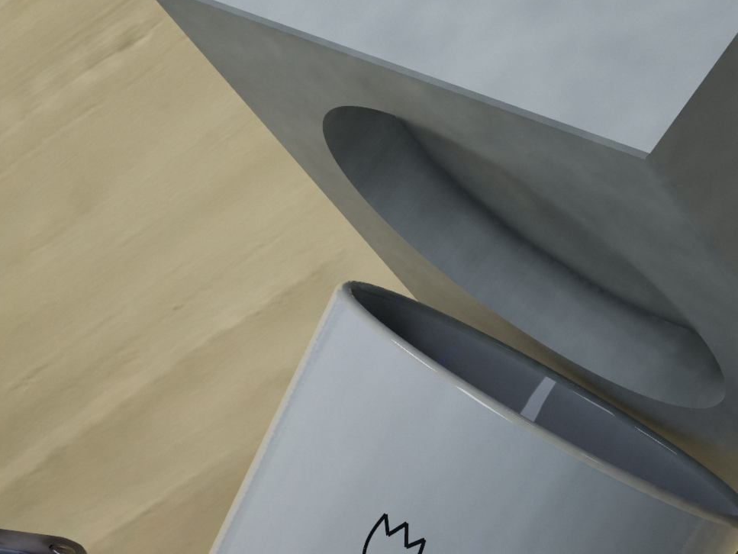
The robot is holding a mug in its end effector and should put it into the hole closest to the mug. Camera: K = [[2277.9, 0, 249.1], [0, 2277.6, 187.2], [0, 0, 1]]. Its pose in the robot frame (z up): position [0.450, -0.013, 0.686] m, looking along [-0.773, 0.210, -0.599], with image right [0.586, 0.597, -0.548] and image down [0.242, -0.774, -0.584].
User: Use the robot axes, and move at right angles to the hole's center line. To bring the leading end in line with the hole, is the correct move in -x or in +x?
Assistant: -x

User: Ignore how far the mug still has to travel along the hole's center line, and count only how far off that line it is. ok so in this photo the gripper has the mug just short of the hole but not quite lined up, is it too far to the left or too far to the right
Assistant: too far to the right

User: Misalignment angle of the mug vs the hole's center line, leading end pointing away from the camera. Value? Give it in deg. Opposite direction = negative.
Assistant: -19.1

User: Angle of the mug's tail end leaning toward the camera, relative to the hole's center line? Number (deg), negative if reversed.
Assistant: -19.1

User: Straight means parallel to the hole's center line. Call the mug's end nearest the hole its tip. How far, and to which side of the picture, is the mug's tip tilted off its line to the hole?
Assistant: 6.5° to the left

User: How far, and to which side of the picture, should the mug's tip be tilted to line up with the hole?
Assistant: 6.5° to the right

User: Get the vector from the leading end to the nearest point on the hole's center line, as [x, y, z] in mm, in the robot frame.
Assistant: [-7.4, 0.0, 18.3]

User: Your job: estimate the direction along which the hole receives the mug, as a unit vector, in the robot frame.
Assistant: [0.00, 1.00, 0.00]

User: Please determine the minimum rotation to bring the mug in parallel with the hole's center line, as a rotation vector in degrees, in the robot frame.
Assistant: [-18, 0, 9]

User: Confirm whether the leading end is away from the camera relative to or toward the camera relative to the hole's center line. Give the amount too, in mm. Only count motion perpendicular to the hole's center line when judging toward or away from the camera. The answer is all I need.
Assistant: 8 mm away

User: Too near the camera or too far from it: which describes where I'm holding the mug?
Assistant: Too far from it.

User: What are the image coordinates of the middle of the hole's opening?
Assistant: (517, 260)

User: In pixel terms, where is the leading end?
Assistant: (546, 394)

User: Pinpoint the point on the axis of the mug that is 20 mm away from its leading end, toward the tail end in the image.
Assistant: (492, 490)

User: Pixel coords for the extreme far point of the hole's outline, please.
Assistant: (488, 308)

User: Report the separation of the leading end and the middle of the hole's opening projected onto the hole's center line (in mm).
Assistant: 15

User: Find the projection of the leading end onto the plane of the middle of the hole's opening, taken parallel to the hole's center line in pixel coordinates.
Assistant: (593, 328)

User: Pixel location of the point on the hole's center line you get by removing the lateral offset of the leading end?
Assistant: (469, 326)

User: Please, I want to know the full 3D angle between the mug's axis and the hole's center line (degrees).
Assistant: 20.2
